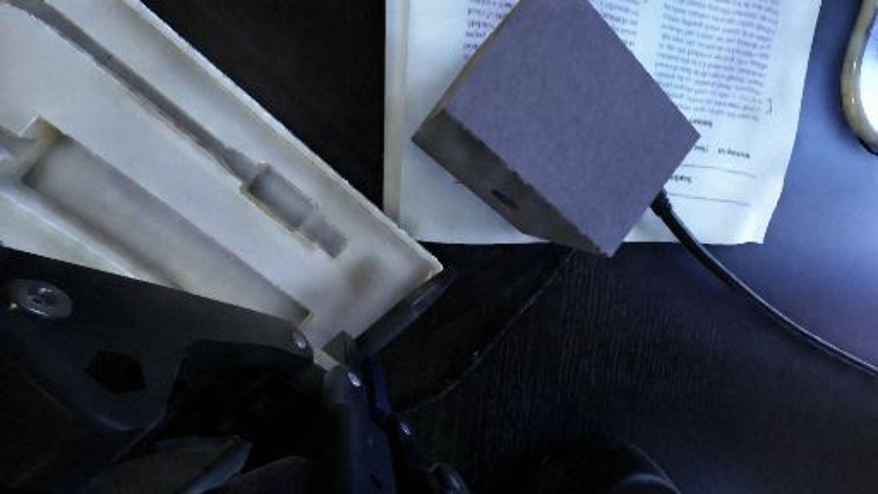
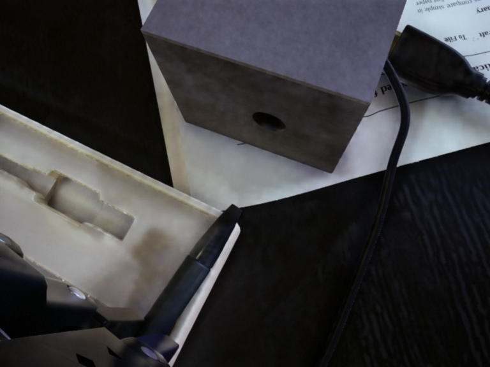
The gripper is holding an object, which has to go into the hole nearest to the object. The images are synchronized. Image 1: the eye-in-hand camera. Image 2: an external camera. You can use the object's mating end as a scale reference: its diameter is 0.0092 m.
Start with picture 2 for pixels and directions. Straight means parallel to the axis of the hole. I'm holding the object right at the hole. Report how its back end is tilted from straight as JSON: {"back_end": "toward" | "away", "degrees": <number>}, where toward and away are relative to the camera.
{"back_end": "away", "degrees": 6}
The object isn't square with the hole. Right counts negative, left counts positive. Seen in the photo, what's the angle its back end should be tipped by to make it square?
-12°
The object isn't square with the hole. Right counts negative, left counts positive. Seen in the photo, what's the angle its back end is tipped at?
12°
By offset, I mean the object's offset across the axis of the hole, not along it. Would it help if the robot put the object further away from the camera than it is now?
No
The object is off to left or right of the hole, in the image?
Right
